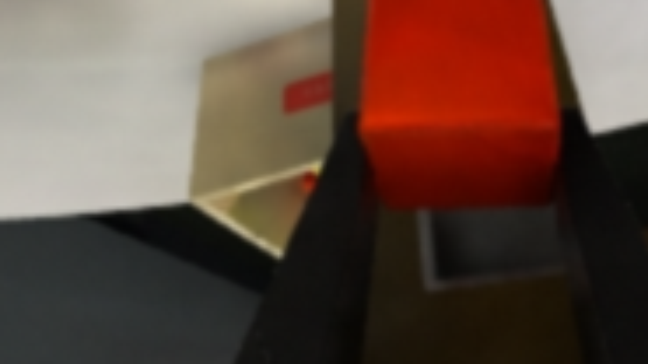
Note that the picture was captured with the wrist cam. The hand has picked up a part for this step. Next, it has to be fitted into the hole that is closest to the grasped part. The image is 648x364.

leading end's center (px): (465, 134)
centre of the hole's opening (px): (496, 198)
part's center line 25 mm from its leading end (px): (456, 59)
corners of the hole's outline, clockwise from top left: (418, 144), (551, 126), (585, 261), (432, 281)
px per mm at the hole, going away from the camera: 4.5
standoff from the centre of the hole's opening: 30.7 mm
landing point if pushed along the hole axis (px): (472, 202)
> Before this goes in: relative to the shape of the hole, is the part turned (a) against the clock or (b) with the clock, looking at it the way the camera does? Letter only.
b
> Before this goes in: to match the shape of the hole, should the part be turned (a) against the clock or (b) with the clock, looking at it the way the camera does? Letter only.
a
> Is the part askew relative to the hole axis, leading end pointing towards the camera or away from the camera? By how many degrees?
0°
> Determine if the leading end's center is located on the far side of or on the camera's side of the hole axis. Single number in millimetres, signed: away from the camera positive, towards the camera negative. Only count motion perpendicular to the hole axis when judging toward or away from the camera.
-0.5
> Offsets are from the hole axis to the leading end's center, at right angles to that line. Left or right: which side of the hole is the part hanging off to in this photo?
left
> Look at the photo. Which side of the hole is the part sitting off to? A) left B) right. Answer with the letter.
A
